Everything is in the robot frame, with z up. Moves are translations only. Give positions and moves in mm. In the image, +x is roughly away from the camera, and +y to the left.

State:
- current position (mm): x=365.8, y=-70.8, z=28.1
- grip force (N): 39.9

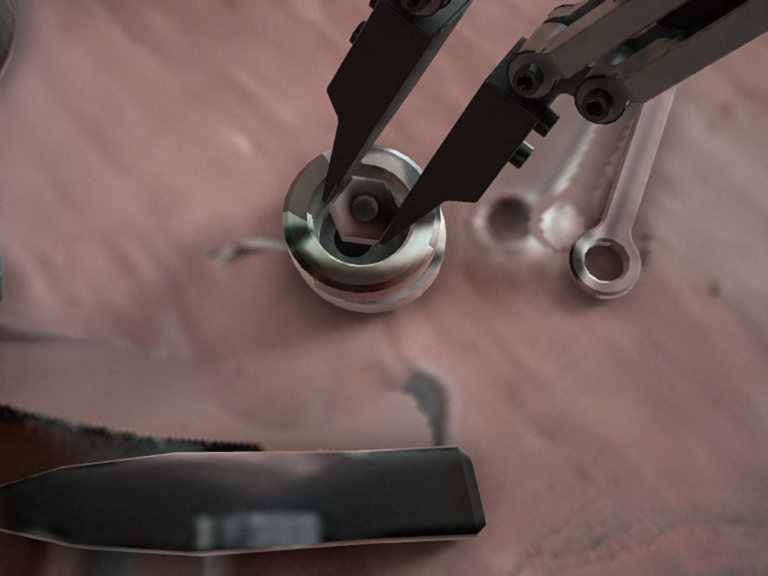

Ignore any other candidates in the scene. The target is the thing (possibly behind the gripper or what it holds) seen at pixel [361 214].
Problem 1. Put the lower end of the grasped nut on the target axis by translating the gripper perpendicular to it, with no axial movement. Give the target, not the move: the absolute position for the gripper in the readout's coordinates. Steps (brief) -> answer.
Now at x=365.8, y=-70.8, z=28.1
Move by x=1.5, y=0.6, z=0.0
x: 365.8 + 1.5 = 367.3
y: -70.8 + 0.6 = -70.2
z: 28.1 + 0.0 = 28.1
Answer: x=367.3, y=-70.2, z=28.1

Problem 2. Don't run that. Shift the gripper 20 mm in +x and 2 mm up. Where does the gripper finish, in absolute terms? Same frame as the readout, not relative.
x=385.8, y=-70.8, z=30.1
